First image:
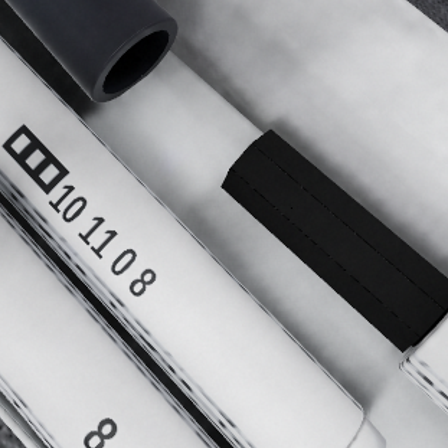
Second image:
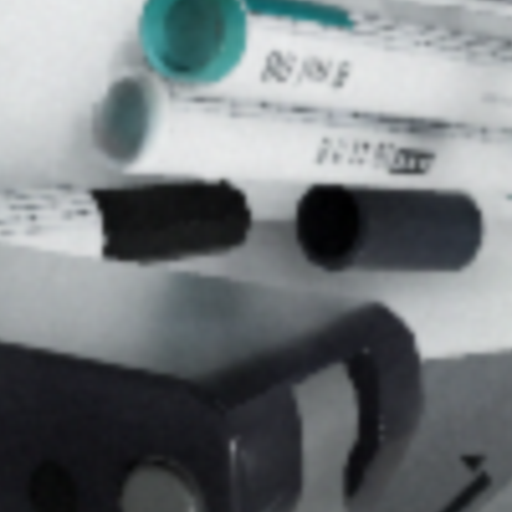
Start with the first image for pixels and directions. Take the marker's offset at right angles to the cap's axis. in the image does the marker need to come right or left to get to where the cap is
left

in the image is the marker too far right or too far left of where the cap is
too far right

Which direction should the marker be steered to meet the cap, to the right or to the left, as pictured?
It should be steered to the left.

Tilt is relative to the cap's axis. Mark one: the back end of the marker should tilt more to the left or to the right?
left

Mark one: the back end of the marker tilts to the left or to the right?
right

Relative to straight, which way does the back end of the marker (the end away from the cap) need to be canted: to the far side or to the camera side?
Far side

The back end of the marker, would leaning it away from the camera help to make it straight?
Yes

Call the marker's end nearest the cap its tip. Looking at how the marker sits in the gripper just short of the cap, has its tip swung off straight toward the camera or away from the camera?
Its tip has swung 5.9° away from the camera.

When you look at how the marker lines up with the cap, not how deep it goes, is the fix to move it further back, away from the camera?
No

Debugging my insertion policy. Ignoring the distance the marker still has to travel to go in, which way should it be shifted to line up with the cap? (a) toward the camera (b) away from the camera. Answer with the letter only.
a
